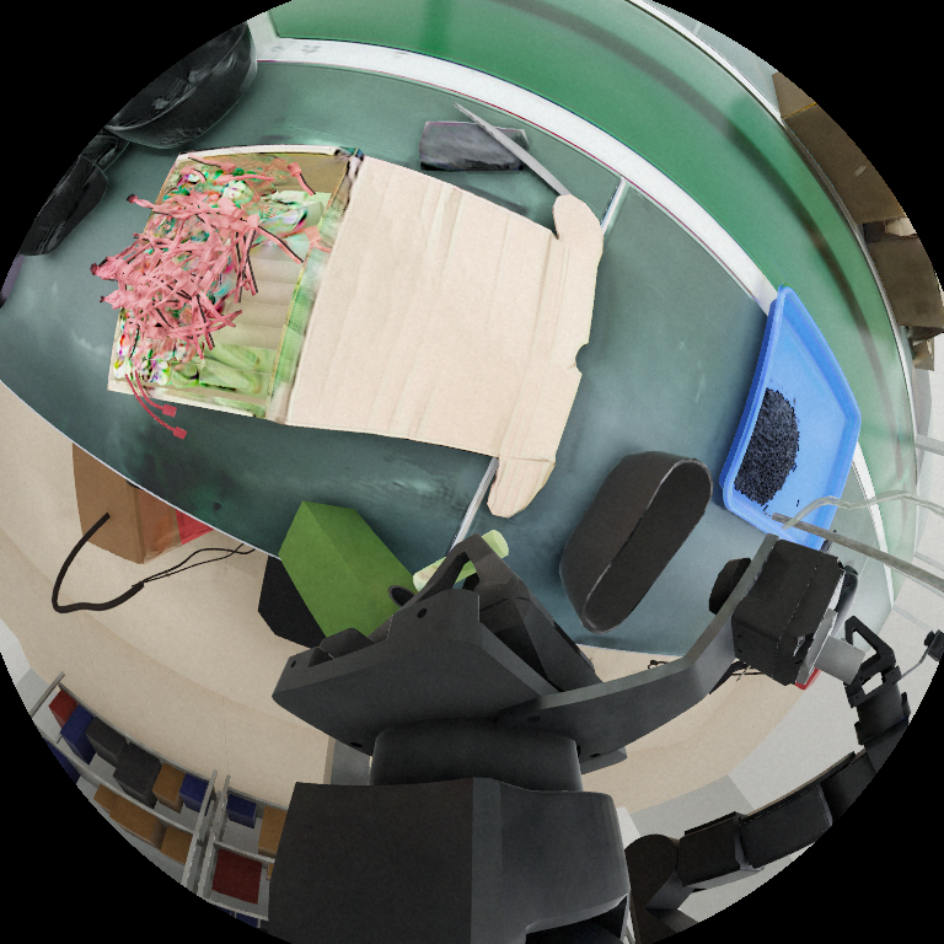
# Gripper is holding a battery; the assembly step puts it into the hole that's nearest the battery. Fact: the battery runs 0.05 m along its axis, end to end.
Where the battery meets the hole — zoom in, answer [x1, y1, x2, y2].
[330, 500, 460, 630]
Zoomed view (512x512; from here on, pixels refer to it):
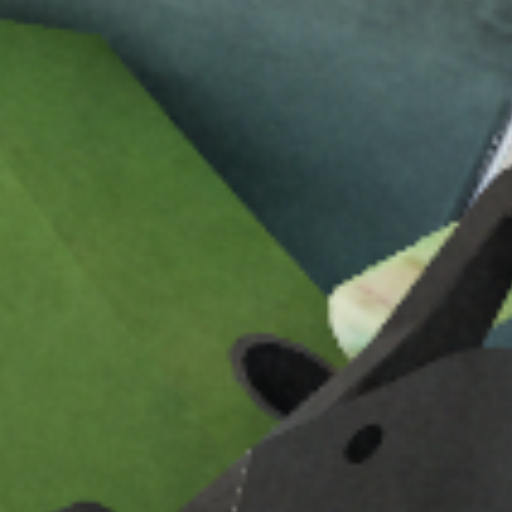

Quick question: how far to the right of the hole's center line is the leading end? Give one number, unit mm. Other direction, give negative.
+3

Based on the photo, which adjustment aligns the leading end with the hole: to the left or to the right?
Left

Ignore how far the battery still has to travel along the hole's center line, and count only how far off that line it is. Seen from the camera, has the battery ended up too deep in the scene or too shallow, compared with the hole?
Too deep

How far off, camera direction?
4 mm too far from the camera.

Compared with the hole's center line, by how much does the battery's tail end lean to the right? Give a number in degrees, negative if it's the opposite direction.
+24

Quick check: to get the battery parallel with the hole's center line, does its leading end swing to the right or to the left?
Right
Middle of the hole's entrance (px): x=298, y=386
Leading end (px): x=358, y=335
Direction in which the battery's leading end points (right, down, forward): [-0.82, 0.53, 0.22]
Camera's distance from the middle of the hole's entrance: 18.6 cm
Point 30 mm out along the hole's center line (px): x=414, y=216
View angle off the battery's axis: 60°
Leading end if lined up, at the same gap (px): x=334, y=334
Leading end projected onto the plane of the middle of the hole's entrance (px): x=323, y=386
